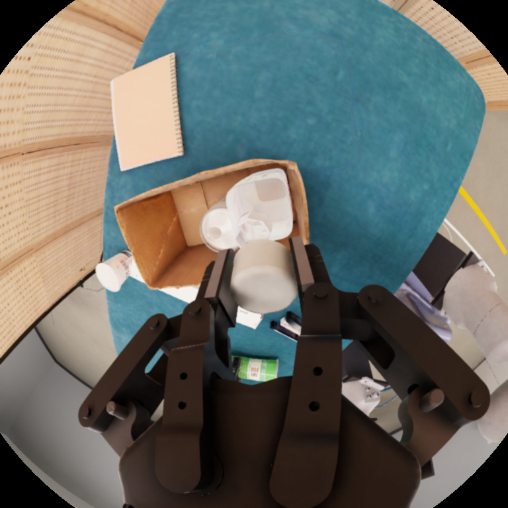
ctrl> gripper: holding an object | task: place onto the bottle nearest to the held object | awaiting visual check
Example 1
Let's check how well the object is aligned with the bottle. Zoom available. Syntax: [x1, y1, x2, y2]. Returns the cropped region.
[220, 190, 330, 300]
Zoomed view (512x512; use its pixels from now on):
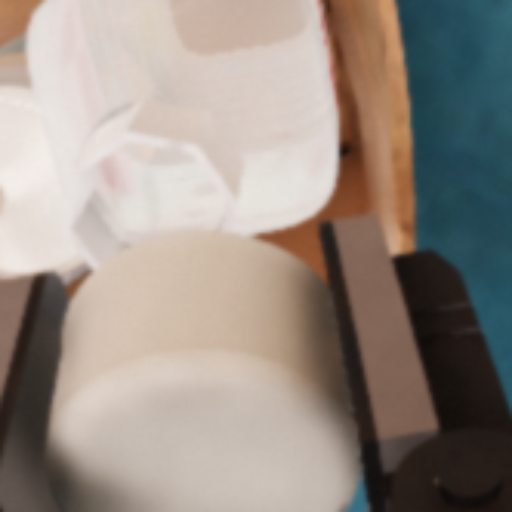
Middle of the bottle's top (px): [148, 217]
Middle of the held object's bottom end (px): [204, 348]
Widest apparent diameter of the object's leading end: 285 px
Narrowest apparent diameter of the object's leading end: 217 px
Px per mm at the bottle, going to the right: 6.9
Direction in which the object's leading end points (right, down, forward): [0.04, -0.60, 0.80]
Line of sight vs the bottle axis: 24°
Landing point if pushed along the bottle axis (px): [227, 227]
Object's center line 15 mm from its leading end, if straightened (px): [189, 422]
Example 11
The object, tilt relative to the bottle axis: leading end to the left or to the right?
Left
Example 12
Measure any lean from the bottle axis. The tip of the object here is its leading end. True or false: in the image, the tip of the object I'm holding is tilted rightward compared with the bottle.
False
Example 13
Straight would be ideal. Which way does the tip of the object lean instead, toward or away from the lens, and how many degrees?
Toward the lens, 8°
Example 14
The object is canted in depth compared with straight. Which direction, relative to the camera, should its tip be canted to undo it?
Away from the camera
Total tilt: 11°
